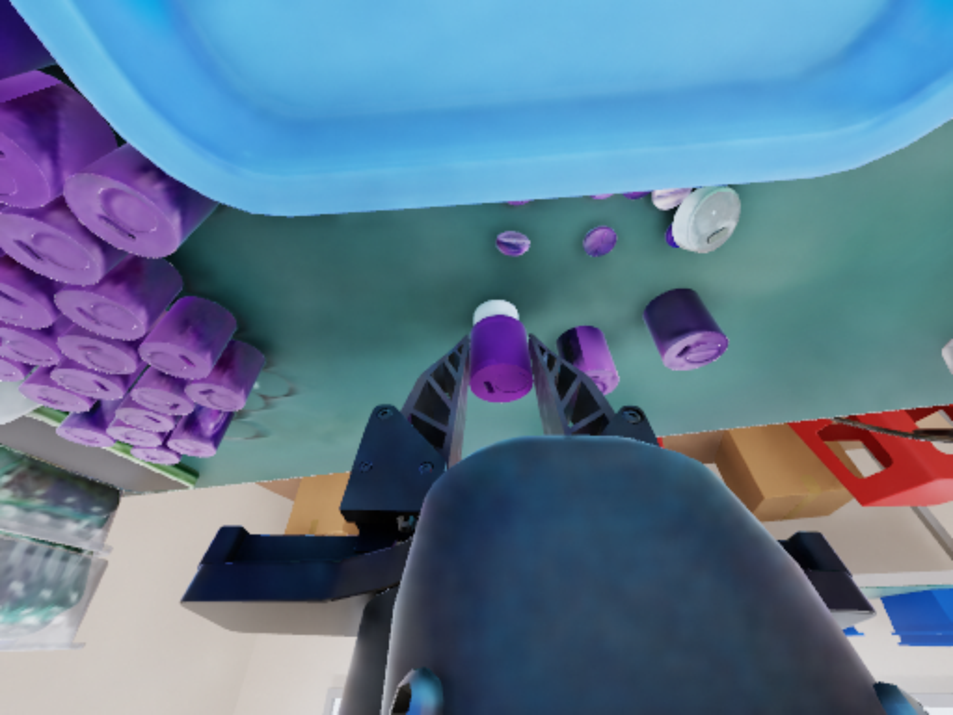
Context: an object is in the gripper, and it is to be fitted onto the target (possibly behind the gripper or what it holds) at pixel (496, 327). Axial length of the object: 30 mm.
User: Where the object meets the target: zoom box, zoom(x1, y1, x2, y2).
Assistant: zoom(390, 250, 580, 440)
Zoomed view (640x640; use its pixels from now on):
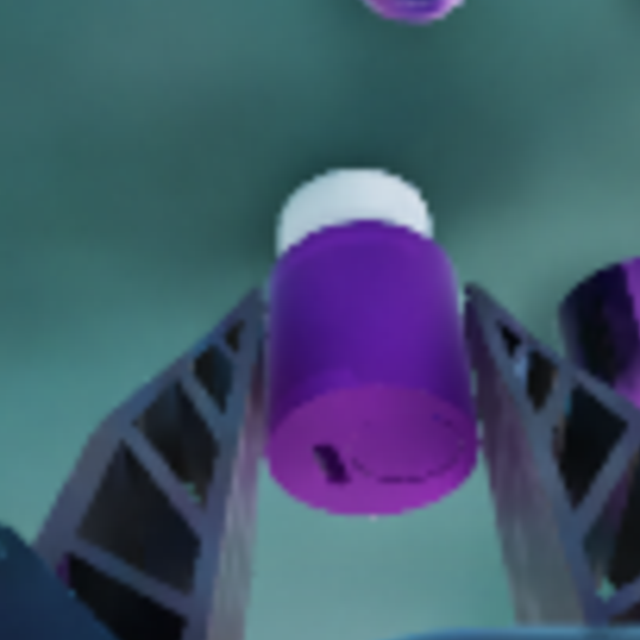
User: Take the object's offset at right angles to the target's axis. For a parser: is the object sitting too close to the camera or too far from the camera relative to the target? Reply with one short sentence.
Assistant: It is too close to the camera.
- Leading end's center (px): [361, 290]
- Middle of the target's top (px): [356, 261]
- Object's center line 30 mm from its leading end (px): [372, 455]
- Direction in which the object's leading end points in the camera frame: [-0.01, -0.74, 0.67]
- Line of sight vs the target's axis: 45 deg
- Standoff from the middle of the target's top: 8.4 mm
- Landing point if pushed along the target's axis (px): [358, 249]
